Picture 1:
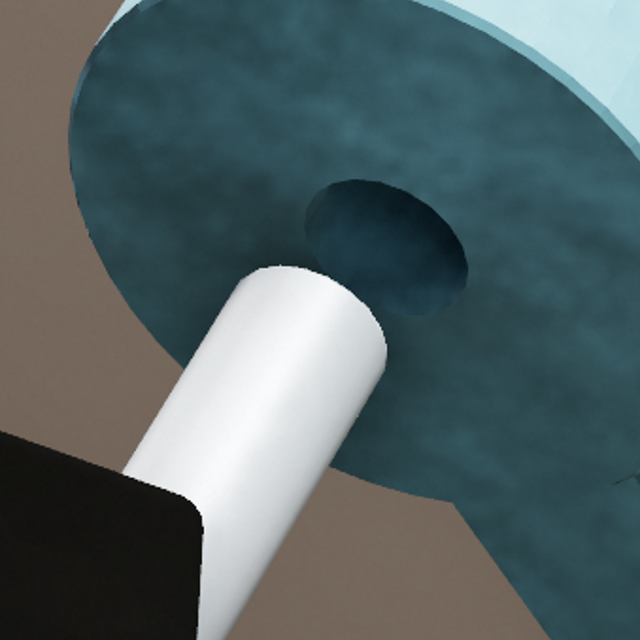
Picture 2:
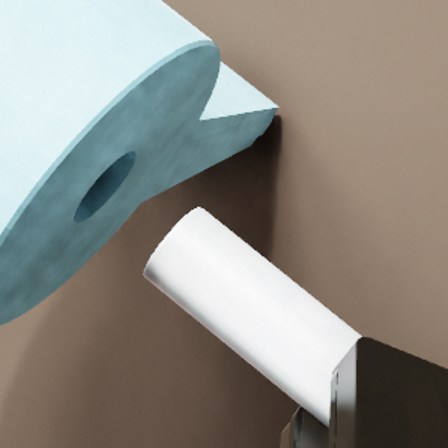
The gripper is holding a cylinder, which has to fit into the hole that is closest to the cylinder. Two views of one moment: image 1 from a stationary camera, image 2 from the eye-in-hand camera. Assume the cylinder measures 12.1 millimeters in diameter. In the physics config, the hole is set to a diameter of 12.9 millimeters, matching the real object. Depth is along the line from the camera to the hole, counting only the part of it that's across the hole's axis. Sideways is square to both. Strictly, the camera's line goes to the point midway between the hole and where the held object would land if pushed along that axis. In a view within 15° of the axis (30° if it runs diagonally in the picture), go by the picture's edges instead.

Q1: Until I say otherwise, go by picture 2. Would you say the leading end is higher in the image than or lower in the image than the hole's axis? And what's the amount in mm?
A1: 0.1 mm higher
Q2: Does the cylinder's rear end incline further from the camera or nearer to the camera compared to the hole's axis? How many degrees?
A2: 0°
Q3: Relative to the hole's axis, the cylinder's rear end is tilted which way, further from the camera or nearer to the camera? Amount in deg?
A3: 0°
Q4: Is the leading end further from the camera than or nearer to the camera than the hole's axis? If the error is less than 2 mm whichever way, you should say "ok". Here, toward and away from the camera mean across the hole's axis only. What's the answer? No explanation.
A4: Nearer
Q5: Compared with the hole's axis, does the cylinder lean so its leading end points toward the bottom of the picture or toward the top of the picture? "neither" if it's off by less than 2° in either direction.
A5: neither
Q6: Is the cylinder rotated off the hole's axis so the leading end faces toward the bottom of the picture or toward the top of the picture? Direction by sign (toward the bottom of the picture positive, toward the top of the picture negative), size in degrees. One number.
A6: 0
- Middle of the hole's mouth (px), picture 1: [385, 248]
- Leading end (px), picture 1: [310, 328]
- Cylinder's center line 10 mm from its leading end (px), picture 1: [254, 421]
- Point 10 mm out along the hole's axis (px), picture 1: [331, 337]
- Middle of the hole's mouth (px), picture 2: [105, 187]
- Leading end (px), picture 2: [171, 240]
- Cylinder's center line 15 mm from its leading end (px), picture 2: [256, 309]
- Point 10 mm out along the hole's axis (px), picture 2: [159, 231]
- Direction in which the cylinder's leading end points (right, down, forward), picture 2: [-0.78, -0.61, 0.14]
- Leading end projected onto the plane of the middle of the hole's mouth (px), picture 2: [101, 182]
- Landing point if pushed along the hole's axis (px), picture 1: [380, 213]
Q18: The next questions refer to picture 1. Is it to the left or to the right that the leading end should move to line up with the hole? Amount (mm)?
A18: 1.6 mm right
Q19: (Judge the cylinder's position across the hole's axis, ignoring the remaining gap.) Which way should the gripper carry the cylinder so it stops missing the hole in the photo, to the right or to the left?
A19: It should carry it to the right.
